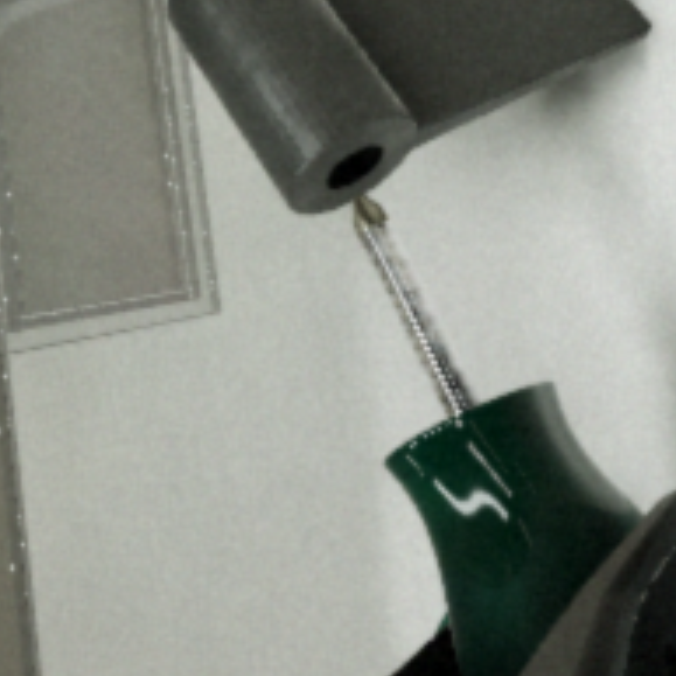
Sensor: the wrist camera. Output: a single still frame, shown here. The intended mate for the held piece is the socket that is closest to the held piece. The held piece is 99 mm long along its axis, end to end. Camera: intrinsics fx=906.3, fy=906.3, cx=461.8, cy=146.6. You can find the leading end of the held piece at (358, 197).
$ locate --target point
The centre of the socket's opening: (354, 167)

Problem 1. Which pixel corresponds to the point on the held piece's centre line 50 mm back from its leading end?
(495, 479)
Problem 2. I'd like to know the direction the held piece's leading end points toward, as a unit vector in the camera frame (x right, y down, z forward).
[-0.45, -0.82, 0.34]
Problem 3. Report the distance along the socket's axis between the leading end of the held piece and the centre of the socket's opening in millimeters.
2.2 mm
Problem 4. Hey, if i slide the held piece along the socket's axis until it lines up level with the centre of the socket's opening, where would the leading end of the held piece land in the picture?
(351, 187)
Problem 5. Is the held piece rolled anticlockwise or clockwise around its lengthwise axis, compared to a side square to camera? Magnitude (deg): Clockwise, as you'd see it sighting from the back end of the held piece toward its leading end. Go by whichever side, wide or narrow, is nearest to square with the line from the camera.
Unclear from this view: probably between 34 degrees clockwise and 11 degrees anticlockwise. I'd look again from closer, or from another side.
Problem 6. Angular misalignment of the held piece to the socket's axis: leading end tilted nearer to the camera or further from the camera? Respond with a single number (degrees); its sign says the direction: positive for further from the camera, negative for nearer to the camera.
-2
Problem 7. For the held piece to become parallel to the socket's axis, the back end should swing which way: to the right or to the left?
right
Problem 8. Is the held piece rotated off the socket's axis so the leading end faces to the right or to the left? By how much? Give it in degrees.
right, 8 degrees
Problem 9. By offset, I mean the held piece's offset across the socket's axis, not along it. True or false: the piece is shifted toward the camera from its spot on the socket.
False
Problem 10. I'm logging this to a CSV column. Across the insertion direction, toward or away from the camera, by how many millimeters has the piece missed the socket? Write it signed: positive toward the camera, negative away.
-6.0
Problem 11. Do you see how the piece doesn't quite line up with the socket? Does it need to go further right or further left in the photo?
It needs to go further right.
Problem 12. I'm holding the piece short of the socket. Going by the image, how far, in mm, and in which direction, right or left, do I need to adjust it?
2.3 mm, right
